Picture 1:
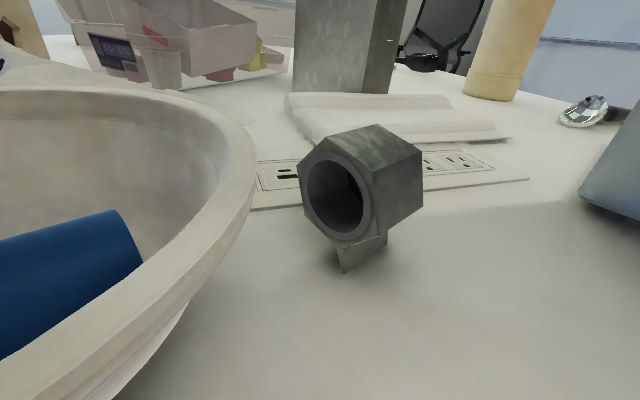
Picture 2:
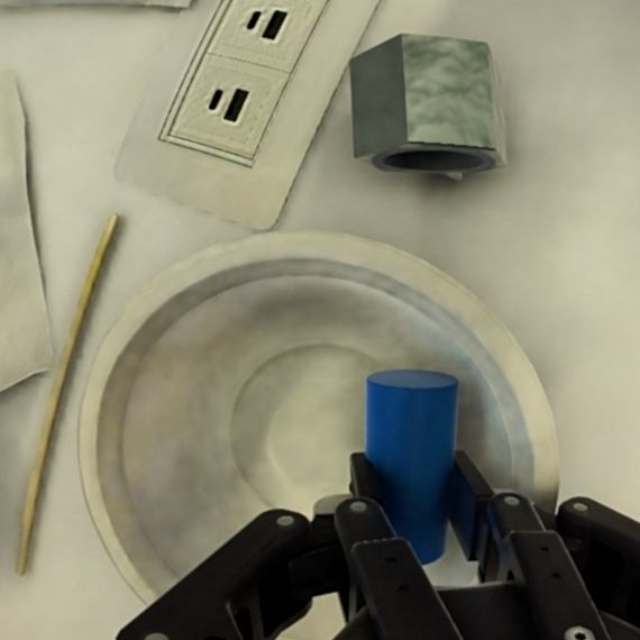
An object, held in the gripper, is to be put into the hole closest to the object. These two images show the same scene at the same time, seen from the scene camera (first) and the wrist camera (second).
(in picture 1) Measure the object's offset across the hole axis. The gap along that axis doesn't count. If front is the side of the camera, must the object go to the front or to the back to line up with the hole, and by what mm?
To the front, 3.7 mm.
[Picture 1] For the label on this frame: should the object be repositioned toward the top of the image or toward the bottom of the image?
Bottom
